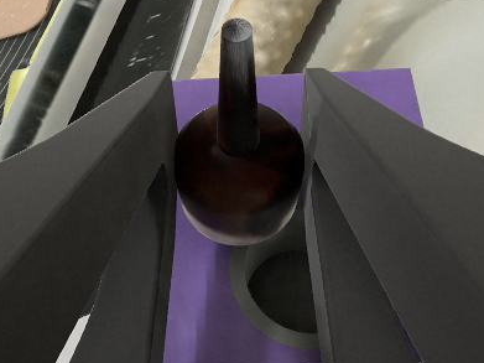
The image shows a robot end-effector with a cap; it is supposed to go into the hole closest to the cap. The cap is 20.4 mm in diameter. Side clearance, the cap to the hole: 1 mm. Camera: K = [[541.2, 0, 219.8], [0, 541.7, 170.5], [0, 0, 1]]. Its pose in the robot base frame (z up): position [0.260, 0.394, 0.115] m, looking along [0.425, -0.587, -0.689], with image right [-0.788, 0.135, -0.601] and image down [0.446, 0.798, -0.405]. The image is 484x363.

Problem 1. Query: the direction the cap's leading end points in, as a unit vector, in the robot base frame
[0.55, -0.16, -0.82]

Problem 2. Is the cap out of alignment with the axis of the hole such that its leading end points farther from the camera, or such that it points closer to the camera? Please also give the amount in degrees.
farther, 1°

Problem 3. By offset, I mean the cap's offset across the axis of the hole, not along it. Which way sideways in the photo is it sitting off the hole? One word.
left

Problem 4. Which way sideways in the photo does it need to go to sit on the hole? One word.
right

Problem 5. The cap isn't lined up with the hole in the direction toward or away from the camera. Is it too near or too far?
Too far

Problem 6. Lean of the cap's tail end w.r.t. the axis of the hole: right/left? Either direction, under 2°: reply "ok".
ok
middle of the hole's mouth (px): [308, 268]
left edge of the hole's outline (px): [244, 260]
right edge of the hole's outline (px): [373, 275]
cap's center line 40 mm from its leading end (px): [236, 43]
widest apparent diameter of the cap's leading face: 116 px
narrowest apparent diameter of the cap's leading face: 105 px
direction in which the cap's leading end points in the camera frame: [0.04, 0.45, 0.89]
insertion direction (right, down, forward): [0.05, 0.45, 0.89]
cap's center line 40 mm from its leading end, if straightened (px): [231, 40]
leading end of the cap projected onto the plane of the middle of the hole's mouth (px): [239, 207]
